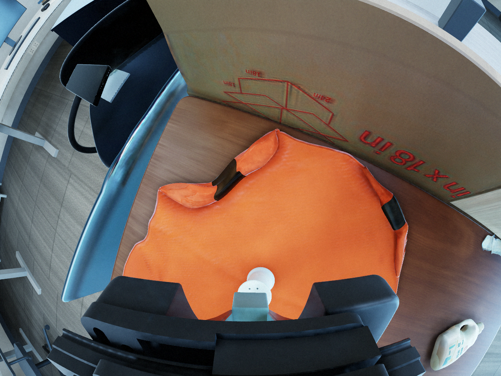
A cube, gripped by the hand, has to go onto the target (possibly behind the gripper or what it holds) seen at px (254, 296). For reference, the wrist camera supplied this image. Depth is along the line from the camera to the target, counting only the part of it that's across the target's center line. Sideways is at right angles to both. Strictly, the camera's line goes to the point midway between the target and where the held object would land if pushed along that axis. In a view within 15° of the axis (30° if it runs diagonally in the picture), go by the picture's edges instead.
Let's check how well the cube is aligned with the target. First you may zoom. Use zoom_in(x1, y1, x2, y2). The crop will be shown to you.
zoom_in(200, 250, 300, 350)
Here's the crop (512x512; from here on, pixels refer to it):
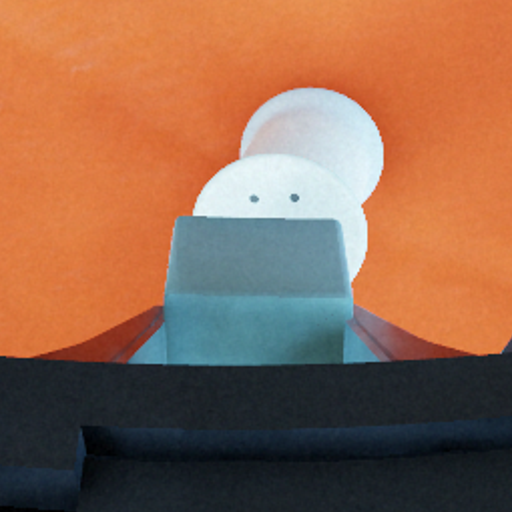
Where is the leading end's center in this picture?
[256, 280]
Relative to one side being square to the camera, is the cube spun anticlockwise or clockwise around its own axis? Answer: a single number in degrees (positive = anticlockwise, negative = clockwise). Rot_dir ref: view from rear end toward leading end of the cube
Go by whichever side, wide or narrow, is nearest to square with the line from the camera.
-1
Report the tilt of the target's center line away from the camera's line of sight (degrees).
23
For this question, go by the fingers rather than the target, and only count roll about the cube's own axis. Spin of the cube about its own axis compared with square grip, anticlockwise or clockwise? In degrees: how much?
2 deg clockwise
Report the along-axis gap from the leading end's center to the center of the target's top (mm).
20.2
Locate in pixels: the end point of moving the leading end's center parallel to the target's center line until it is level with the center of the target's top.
[276, 234]
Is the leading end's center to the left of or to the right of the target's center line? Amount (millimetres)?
0.4 mm left
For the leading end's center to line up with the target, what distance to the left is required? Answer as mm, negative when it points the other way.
-0.4
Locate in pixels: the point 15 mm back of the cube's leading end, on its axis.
[256, 335]
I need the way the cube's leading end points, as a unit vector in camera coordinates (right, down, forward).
[0.00, -0.02, 1.00]
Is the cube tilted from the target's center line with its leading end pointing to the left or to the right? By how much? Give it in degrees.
11 deg left
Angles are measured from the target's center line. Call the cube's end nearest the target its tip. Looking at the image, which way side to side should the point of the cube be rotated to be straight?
Right
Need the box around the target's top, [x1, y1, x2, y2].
[190, 155, 366, 314]
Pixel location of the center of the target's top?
[277, 236]
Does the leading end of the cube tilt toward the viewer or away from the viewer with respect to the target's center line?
Toward
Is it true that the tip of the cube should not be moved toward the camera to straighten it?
Yes
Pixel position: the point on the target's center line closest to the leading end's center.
[258, 283]
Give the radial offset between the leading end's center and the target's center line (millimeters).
0.5
